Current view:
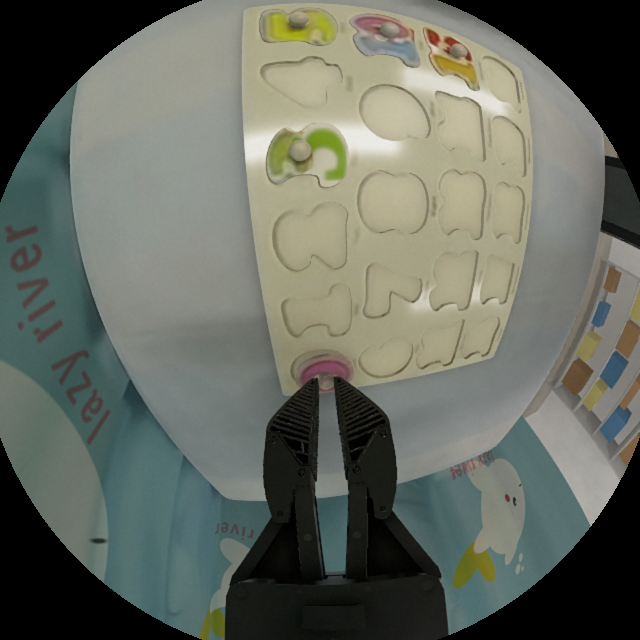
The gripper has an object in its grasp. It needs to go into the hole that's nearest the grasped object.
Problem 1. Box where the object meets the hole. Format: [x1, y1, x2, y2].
[270, 310, 390, 430]
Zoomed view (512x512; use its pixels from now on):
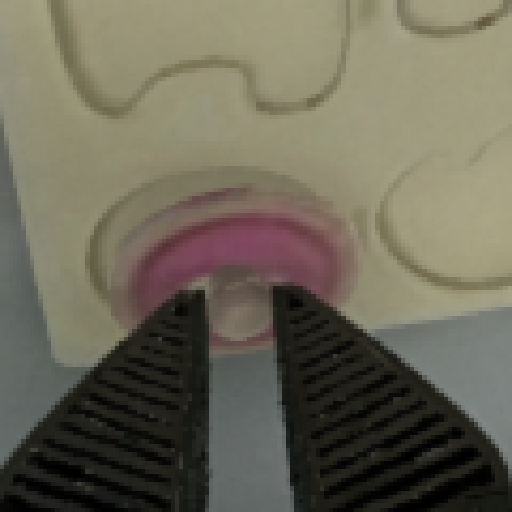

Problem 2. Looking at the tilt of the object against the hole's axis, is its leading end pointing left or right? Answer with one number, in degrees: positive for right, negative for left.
-1

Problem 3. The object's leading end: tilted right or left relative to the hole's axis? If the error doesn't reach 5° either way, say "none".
none

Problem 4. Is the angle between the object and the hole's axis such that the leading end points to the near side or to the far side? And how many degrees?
near side, 3°

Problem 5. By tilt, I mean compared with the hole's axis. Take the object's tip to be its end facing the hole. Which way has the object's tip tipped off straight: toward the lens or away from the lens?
Toward the lens, by 3°.

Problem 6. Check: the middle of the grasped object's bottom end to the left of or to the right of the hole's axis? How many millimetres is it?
right, 3.3 mm

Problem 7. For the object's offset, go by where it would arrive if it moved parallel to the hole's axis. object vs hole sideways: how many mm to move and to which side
3.3 mm, left
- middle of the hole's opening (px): (213, 256)
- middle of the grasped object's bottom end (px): (235, 273)
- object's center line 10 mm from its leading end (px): (244, 315)
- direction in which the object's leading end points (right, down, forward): [-0.15, -0.54, 0.83]
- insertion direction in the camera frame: [-0.12, -0.49, 0.86]
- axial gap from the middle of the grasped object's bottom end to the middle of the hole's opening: 5.3 mm
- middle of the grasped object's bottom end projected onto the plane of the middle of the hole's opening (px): (231, 253)
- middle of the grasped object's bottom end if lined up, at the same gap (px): (216, 276)
